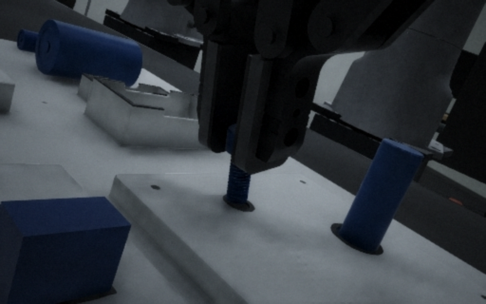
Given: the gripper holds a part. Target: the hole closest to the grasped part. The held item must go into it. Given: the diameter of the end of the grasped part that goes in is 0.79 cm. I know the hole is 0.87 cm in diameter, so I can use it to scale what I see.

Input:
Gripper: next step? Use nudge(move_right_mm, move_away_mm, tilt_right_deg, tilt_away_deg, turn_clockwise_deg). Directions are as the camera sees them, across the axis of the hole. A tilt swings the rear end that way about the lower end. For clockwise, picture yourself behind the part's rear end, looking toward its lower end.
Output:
nudge(1.2, 1.4, 12, 11, 0)

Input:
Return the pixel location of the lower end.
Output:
[236, 199]

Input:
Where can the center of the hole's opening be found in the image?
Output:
[238, 202]

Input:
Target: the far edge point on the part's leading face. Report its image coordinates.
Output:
[238, 193]

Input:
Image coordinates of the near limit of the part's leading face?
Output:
[234, 205]

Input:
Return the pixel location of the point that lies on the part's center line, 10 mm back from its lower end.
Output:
[239, 175]

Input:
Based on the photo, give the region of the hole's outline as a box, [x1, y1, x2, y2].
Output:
[227, 196, 249, 208]

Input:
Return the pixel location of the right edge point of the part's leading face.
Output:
[247, 201]

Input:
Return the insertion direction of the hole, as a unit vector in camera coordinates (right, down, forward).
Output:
[-0.34, 0.90, 0.27]

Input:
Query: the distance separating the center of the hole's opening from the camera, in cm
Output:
16.3 cm

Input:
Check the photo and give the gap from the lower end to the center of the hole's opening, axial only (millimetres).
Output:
1.5 mm

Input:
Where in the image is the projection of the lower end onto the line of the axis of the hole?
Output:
[240, 199]

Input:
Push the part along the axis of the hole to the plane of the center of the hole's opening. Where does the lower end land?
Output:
[235, 202]
